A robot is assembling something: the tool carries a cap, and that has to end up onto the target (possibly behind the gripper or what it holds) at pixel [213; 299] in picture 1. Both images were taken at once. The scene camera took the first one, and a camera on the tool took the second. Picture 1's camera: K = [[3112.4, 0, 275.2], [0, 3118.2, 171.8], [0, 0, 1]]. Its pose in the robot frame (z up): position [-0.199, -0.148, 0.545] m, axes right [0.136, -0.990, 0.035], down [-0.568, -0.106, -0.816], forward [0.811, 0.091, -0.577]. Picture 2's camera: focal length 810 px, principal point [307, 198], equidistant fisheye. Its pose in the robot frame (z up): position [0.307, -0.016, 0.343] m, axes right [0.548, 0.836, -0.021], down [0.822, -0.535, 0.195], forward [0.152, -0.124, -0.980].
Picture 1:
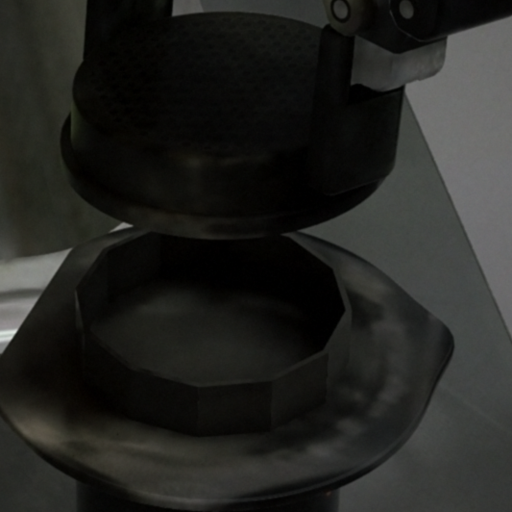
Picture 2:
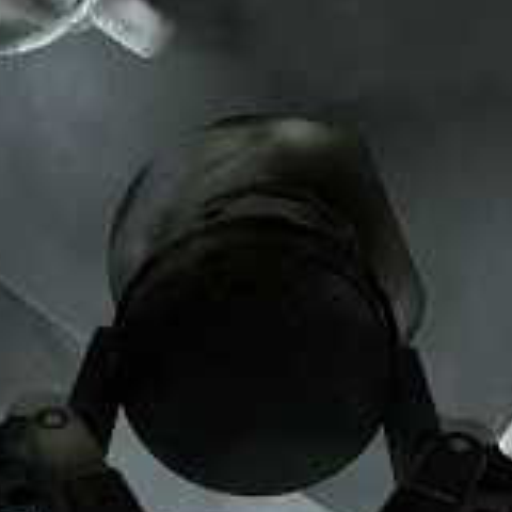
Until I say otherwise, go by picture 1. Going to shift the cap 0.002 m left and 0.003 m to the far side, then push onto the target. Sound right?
Not yet. That move goes the wrong way. Tilt the cap's back end 2° right and 4° to the near side, pivoting on its leading end. Shift the cap 0.002 m left and 0.003 m to the near side. Then push it straight on.
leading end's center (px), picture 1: [227, 152]
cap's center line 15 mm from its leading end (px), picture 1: [226, 94]
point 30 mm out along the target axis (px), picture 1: [216, 192]
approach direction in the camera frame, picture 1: [-0.03, 0.82, 0.58]
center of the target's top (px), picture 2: [263, 292]
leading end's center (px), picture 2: [254, 351]
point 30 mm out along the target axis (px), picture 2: [255, 326]
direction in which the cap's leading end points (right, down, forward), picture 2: [-0.06, -0.22, 0.97]
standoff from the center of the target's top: 0.039 m
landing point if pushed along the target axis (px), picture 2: [265, 304]
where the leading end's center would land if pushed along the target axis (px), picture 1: [222, 291]
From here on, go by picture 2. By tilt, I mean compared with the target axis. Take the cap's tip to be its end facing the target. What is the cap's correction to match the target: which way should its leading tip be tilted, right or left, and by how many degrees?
Right, 5 degrees
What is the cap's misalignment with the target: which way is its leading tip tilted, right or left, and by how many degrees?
Left, 5 degrees
